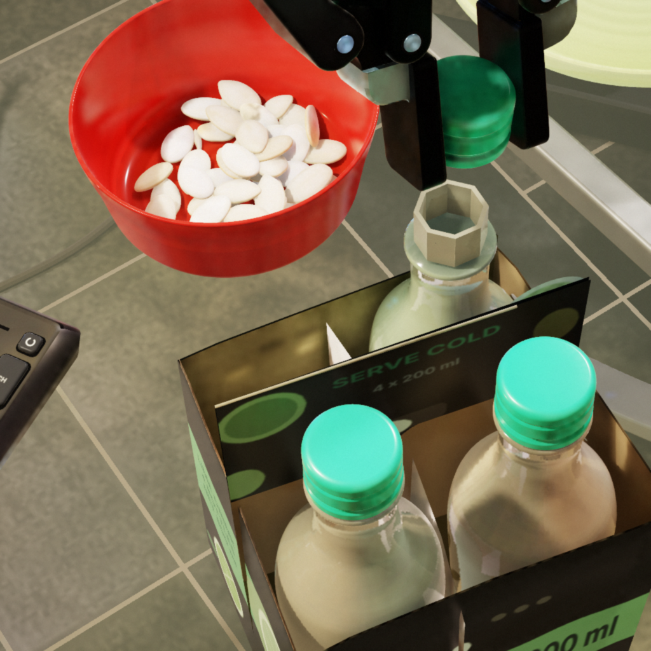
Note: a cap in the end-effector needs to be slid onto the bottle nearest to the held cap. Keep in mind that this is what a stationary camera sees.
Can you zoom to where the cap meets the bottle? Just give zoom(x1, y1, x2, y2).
zoom(340, 20, 560, 240)
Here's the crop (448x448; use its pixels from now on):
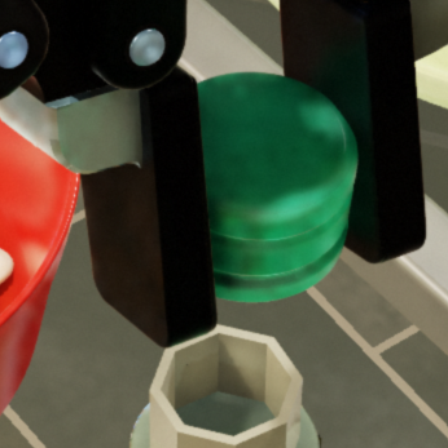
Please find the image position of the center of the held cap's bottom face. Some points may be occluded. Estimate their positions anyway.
[244, 228]
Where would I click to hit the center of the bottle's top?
[225, 383]
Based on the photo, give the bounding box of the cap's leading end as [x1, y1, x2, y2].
[144, 155, 344, 304]
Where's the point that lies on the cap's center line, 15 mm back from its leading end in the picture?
[256, 148]
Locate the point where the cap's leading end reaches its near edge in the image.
[243, 304]
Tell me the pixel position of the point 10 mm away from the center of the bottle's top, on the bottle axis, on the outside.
[227, 337]
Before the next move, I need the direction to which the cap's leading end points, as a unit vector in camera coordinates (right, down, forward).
[-0.03, 0.58, 0.81]
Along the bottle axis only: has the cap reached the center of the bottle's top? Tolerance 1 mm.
No
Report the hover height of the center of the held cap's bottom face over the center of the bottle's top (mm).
31.5 mm
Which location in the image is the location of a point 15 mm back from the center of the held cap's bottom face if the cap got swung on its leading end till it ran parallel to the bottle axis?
[247, 150]
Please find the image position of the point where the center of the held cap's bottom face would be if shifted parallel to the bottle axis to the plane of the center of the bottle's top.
[240, 379]
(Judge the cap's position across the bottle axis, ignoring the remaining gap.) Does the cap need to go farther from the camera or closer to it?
Closer to the camera, by 0.9 mm.
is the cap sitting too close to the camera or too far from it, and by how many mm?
too far from the camera, 0.9 mm
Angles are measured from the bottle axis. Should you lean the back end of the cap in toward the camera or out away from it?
toward
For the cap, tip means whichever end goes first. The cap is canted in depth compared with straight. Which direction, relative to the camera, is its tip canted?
Toward the camera
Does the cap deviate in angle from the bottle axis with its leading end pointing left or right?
Left
